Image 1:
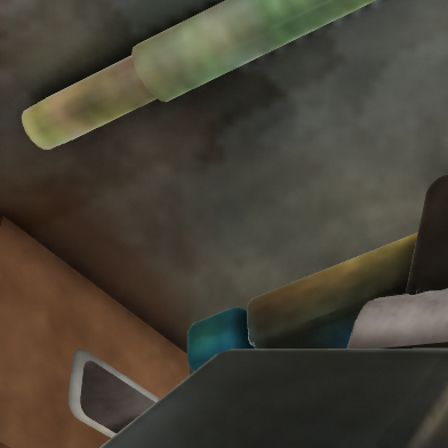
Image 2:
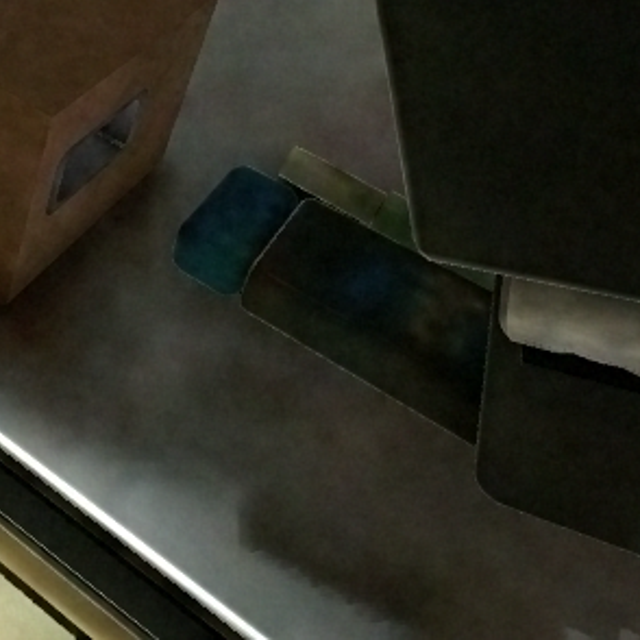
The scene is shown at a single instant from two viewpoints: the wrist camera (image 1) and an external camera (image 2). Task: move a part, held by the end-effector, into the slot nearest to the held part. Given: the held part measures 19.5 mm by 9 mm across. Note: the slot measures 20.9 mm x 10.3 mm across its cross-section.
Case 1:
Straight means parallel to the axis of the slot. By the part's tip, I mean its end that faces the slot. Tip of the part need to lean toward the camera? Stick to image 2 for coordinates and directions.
Yes
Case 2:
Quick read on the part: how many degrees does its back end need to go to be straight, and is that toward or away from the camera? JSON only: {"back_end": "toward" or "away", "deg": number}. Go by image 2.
{"back_end": "away", "deg": 2}
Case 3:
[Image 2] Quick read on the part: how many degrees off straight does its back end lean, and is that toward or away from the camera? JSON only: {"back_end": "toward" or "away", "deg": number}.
{"back_end": "toward", "deg": 2}
